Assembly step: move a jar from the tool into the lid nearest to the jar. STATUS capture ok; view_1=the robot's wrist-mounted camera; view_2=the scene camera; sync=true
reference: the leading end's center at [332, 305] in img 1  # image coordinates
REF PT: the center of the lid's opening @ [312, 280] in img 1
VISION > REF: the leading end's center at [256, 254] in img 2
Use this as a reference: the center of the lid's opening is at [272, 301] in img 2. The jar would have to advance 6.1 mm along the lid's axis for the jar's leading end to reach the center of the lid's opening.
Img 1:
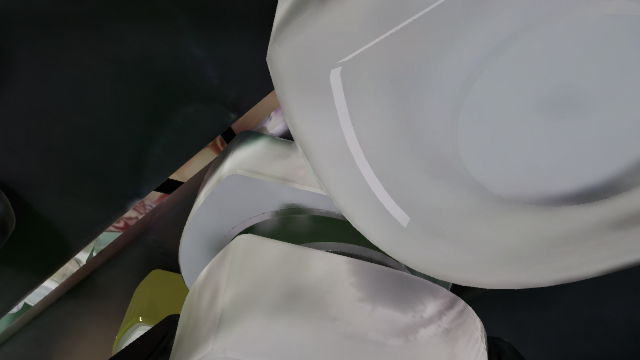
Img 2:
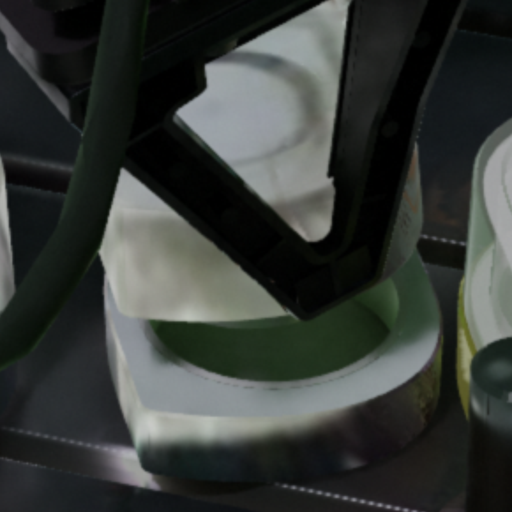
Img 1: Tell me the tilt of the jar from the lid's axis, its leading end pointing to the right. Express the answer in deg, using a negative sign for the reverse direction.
-0.2
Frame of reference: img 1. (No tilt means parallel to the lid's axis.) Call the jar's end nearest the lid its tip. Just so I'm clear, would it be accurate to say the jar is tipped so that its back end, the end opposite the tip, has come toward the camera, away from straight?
Yes
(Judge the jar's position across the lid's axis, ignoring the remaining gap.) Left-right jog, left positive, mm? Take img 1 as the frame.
4.5 mm
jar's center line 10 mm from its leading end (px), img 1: [329, 350]
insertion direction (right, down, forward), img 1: [0.08, -0.67, 0.73]
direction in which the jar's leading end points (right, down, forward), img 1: [0.08, -0.63, 0.77]
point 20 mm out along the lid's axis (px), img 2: [271, 194]
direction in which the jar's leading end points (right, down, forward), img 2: [0.05, 0.80, 0.59]
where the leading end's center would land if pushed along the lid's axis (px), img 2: [256, 286]
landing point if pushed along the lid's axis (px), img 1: [334, 280]
